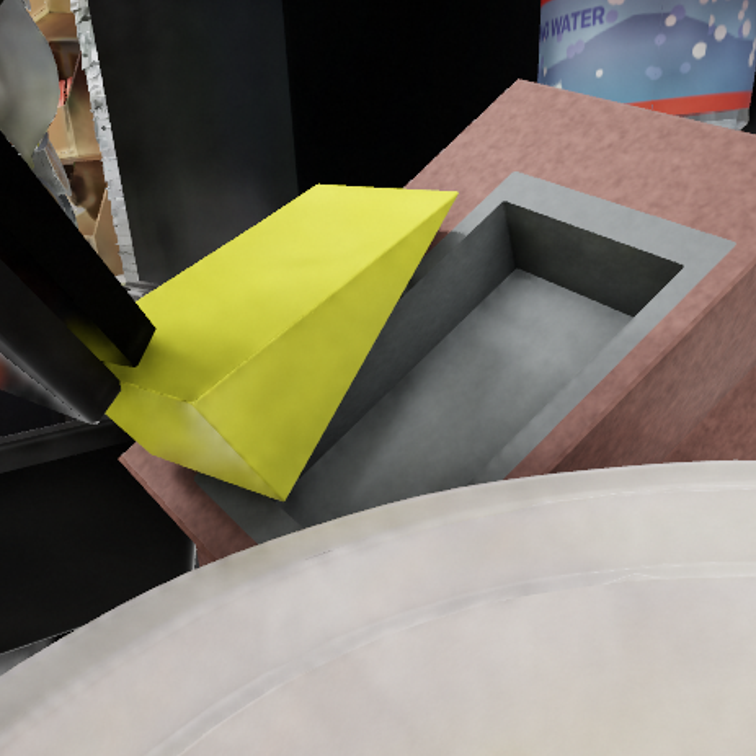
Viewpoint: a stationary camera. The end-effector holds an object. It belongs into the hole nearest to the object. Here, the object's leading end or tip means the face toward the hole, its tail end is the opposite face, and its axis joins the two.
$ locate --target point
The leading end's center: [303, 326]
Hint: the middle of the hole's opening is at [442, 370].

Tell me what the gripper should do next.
Swing the object's tail end 3° to the far side, pivoting on its leading end. Twist it 18° clockwise, as seen from its tail end. Shift the object 17.3 mm right and 17.6 mm to the near side. Then slide it straight in.

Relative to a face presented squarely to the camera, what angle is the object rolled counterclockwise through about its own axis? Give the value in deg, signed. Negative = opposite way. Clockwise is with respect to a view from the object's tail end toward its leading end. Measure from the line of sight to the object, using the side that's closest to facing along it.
+35
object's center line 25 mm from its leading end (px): [230, 209]
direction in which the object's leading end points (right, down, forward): [0.38, 0.40, 0.83]
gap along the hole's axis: 5.9 mm
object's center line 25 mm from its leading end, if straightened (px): [234, 202]
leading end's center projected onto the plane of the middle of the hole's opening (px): [316, 350]
